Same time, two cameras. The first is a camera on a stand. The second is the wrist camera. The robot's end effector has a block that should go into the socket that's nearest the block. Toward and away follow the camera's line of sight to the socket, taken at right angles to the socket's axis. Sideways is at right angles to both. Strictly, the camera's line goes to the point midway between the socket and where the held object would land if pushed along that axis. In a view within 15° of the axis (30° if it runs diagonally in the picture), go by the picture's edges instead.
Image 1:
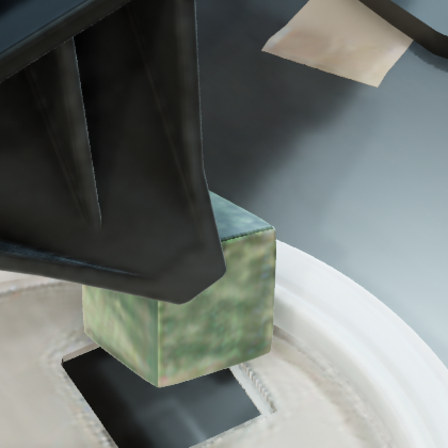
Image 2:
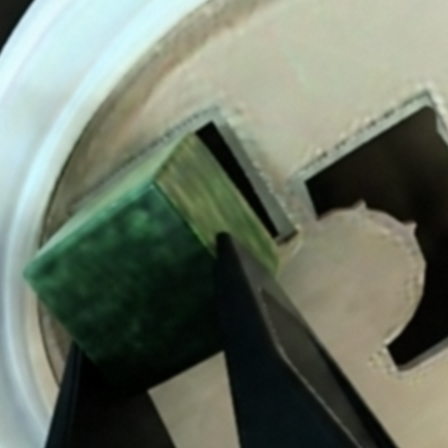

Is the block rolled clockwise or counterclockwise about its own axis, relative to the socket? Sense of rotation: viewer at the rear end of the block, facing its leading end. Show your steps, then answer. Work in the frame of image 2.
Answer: Across its leading end, its midline runs from [131, 170] to [222, 289]
Matched to the socket, that would run from [135, 168] to [217, 292]
So it's rolled about 4° counterclockwise
So: Counterclockwise
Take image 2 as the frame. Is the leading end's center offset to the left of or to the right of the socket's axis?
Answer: Left
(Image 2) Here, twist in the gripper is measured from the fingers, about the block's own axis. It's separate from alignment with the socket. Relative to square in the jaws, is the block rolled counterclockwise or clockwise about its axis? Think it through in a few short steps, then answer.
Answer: Across its leading end, its midline runs from [131, 170] to [222, 289]
Square in the fingers, that would run from [129, 172] to [223, 288]
So it's rolled about 2° clockwise
So: Clockwise
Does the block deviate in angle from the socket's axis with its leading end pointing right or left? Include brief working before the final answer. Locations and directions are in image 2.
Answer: Leading end at [177, 231]
20 mm back along its center line: [152, 275]
If it were straight, that would be at [198, 276]
The difference has a component of 40.6 px left
At about 5.92 px/mm, that's 40.6 / 5.92 = 6.9 mm
Its rear end leans asin(6.9 / 20) = 20° that way, so its leading end points right
So: Right
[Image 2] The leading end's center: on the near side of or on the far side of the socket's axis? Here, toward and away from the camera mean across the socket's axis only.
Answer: Near side
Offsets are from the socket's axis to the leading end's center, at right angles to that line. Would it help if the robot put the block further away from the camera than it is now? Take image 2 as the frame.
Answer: Yes
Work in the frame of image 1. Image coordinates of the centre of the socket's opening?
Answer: [166, 383]
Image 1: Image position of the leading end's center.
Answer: [176, 345]
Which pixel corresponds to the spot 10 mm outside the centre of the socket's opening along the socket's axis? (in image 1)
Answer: [165, 353]
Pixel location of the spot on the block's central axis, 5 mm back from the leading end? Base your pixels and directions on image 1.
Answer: [176, 324]
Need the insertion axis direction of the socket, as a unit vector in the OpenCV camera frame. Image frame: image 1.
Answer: [0.02, 0.71, 0.70]
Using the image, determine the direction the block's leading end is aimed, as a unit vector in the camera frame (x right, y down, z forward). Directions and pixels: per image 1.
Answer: [-0.01, 0.92, 0.38]
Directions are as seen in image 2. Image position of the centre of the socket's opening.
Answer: [184, 223]
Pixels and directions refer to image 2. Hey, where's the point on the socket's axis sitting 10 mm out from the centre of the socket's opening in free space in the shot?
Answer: [193, 242]
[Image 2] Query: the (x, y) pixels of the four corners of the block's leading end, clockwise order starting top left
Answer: [75, 212], [193, 125], [285, 252], [164, 323]
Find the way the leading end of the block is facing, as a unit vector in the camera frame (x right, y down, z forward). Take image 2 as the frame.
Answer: [0.25, -0.46, 0.85]
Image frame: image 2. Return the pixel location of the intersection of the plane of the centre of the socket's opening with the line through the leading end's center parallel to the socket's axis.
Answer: [170, 215]
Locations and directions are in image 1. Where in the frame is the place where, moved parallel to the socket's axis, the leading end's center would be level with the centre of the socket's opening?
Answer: [177, 372]
